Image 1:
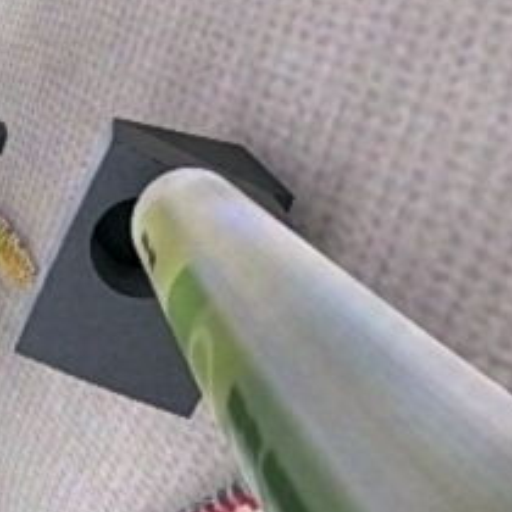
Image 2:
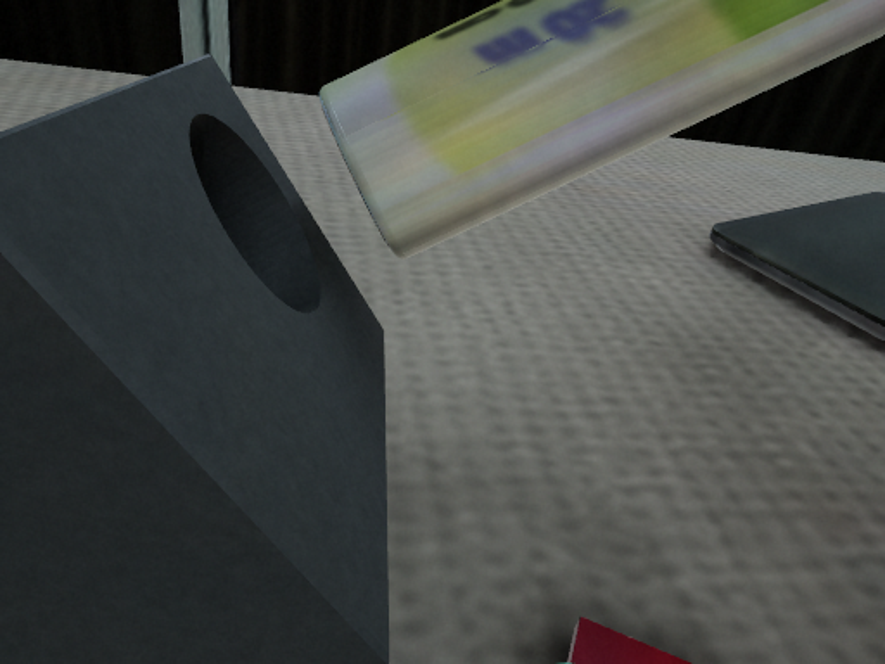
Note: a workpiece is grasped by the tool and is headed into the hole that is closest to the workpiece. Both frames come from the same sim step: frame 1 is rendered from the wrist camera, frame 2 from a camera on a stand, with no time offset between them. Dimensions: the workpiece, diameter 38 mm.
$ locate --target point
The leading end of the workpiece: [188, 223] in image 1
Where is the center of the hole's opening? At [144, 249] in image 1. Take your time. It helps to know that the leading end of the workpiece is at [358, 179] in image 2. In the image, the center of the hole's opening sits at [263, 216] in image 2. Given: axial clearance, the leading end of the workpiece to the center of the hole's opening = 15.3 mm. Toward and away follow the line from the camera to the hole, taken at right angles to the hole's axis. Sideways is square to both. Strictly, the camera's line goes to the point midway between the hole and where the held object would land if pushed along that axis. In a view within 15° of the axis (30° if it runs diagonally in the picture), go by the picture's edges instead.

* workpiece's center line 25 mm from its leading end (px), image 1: [205, 245]
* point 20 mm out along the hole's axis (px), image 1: [146, 270]
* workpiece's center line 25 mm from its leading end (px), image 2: [466, 128]
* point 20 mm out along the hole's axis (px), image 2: [360, 165]
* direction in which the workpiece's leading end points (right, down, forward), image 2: [-0.91, 0.42, 0.03]
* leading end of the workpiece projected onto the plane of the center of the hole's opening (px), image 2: [295, 212]
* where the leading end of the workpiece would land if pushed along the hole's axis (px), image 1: [184, 209]
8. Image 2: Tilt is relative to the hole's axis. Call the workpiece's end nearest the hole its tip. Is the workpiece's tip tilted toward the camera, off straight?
Yes.
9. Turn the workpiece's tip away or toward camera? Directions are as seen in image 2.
away
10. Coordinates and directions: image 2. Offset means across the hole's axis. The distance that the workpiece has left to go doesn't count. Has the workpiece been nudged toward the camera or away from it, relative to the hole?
Away from it
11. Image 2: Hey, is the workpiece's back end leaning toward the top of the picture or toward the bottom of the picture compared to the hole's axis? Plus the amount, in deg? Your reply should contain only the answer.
down, 2.2°
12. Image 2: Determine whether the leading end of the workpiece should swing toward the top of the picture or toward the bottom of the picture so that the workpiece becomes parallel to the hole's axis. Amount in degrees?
down, 2.2°
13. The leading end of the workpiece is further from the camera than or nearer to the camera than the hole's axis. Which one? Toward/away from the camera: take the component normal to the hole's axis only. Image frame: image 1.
nearer
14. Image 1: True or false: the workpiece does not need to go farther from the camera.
False
